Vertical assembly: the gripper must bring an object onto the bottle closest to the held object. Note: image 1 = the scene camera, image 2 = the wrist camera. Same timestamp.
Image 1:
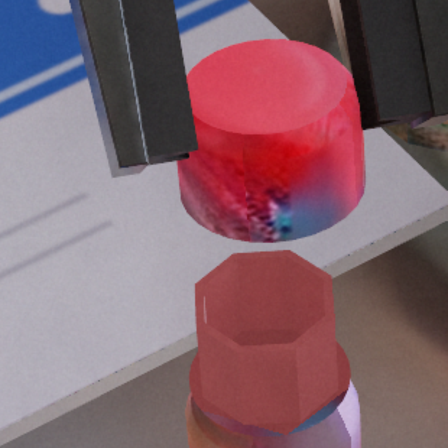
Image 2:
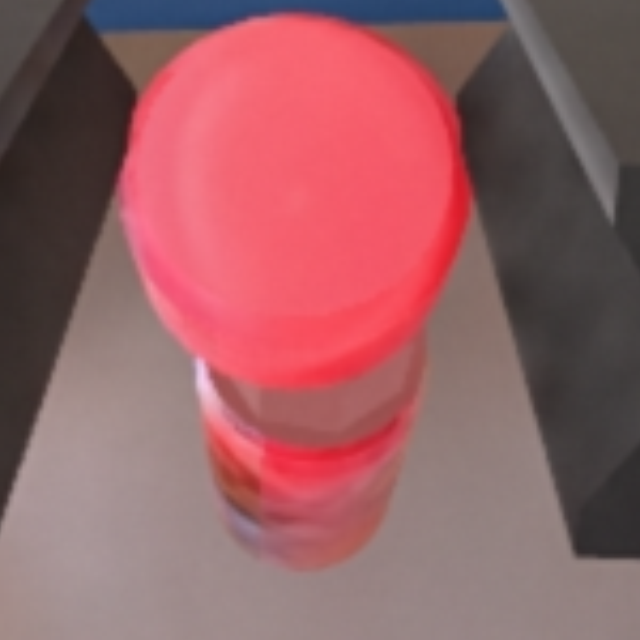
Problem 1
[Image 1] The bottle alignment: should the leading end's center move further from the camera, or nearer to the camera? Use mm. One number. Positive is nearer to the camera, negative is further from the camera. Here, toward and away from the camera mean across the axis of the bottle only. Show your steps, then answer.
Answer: Image 1: leading end at (272, 187), bottle at (264, 300)
Image 2: leading end at (292, 235), bottle at (319, 282)
Let g be the gap along the axis, d the offset away from image 1's camera, and s the offset to the right in image 1
s ≈ 2.6 mm
In image 1 it looks 17.6 mm out along the axis: 0.69 g + 0.72 d = 17.6
In image 2 it looks 4.1 mm out along the axis: 0.38 g - 0.92 d + 0.07 s = 4.1
Solving: g = 20.9 mm, d = 4.4 mm
=> +4.4
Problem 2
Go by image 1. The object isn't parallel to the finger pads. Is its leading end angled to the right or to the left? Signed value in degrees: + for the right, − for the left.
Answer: 0
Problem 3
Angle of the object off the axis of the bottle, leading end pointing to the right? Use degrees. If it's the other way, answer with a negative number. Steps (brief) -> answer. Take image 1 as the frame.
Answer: Leading end at (272, 187)
20 mm back along its center line: (264, 82)
If it were straight, that would be at (266, 92)
The difference has a component of 1.2 px to the left
At about 6.63 px/mm, that's 1.2 / 6.63 = 0.2 mm
Its rear end leans asin(0.2 / 20) = 1° that way, so its leading end points to the right
=> +1
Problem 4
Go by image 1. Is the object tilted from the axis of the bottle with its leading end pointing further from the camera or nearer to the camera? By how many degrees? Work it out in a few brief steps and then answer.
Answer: If it were straight, the object would be seen about 46° from end-on
It's seen about 53° from end-on
Its rear end leans 53 - 46 = 7° further from the camera, so its leading end points nearer to the camera
=> Nearer, 7°
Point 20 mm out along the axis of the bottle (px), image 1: (257, 211)
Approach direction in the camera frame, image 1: [0.12, 0.70, 0.70]
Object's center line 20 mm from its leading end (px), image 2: (294, 161)
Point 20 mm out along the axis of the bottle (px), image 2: (327, 202)
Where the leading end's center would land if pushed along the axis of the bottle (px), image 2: (289, 315)
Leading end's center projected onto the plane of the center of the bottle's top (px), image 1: (278, 280)
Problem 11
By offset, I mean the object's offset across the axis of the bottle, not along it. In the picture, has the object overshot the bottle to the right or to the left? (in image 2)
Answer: It has overshot to the left.
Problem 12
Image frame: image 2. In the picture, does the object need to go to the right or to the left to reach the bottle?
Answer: It needs to go to the right.
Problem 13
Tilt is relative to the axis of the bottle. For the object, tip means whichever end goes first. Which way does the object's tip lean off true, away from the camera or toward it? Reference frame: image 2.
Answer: Away
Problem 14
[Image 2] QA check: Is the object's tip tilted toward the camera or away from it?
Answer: The tip is tilted 7° away from the camera.
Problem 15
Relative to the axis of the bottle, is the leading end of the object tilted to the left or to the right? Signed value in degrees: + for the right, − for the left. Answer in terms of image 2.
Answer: 0
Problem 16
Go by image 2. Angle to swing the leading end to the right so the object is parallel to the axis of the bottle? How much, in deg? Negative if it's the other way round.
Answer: 0
